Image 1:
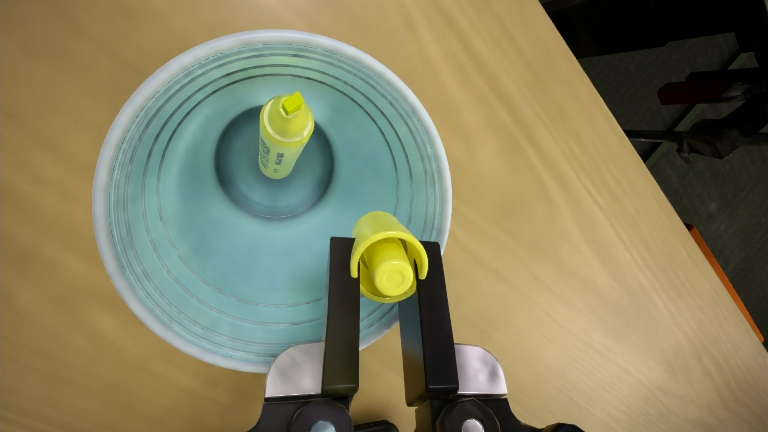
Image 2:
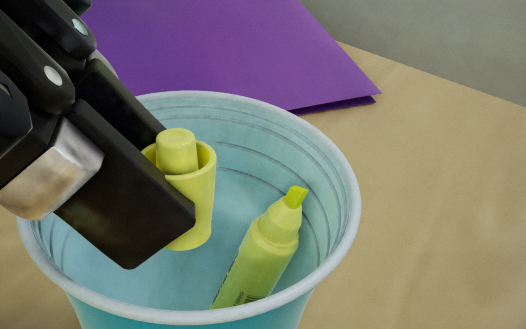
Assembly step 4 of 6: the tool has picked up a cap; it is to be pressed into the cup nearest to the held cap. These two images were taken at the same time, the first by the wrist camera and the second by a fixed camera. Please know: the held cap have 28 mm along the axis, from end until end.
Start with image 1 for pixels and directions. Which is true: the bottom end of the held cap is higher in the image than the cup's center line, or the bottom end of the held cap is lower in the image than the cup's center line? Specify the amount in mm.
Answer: lower, 5.6 mm

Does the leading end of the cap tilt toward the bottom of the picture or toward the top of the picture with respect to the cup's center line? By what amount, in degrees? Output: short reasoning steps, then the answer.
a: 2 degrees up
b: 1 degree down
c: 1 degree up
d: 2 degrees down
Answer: Leading end at (377, 235)
20 mm back along its center line: (388, 264)
If it were straight, that would be at (400, 260)
The difference has a component of 2.4 px toward the bottom of the picture
At about 3.85 px/mm, that's 2.4 / 3.85 = 0.6 mm
Its back end leans asin(0.6 / 20) = 2° that way, so its leading end points toward the top of the picture
=> a

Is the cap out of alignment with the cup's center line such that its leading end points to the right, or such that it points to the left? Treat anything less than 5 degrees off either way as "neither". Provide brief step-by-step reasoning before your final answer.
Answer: Leading end at (377, 235)
20 mm back along its center line: (388, 264)
If it were straight, that would be at (400, 260)
The difference has a component of 12.0 px to the left
At about 3.95 px/mm, that's 12.0 / 3.95 = 3.0 mm
Its back end leans asin(3.0 / 20) = 9° that way, so its leading end points to the right
=> right
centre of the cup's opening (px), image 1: (295, 221)
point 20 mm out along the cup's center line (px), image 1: (302, 245)
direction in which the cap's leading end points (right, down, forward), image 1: [-0.15, -0.30, 0.94]
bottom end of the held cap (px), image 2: (182, 232)
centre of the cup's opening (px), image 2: (194, 178)
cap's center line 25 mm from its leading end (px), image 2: (176, 146)
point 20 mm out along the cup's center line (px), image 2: (194, 122)
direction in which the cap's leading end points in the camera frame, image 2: [-0.02, 0.85, 0.52]
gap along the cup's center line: 2.4 mm
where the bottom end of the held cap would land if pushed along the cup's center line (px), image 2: (182, 238)
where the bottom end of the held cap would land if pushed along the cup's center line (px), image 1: (375, 233)
